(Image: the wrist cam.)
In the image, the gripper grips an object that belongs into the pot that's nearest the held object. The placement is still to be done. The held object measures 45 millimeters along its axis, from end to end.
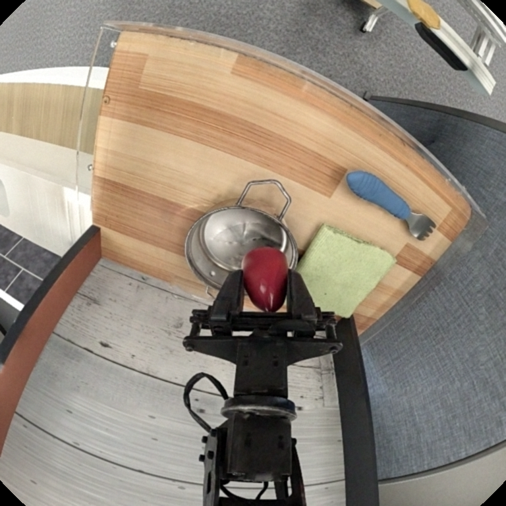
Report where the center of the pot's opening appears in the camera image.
[240, 258]
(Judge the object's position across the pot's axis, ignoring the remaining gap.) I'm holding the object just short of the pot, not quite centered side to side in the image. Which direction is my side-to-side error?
Rightward.
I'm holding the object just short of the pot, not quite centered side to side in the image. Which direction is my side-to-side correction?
Leftward.
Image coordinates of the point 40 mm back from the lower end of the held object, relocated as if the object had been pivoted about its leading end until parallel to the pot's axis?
[264, 301]
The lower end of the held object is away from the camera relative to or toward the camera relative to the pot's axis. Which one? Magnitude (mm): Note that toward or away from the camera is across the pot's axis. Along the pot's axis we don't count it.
Away, 4 mm
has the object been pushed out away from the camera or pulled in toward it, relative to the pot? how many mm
pushed out away from the camera, 4 mm
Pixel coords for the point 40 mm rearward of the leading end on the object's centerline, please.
[264, 303]
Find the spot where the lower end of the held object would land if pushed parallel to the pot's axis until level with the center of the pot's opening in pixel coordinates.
[265, 263]
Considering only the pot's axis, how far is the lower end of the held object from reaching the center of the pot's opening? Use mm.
2 mm
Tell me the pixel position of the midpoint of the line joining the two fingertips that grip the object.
[265, 279]
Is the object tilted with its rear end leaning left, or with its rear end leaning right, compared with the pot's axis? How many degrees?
Right, 1°
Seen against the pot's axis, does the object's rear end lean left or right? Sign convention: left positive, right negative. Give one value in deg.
-1
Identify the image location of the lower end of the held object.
[265, 265]
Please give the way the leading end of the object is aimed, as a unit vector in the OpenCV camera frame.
[0.05, -0.67, 0.74]
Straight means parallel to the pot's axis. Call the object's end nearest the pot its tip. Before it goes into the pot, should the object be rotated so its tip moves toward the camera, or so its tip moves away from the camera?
It should be rotated so its tip moves away from the camera.
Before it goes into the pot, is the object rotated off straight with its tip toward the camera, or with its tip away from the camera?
It's rotated with its tip toward the camera.
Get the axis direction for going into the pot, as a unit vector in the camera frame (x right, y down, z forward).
[0.05, -0.61, 0.79]
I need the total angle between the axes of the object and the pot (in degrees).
4°
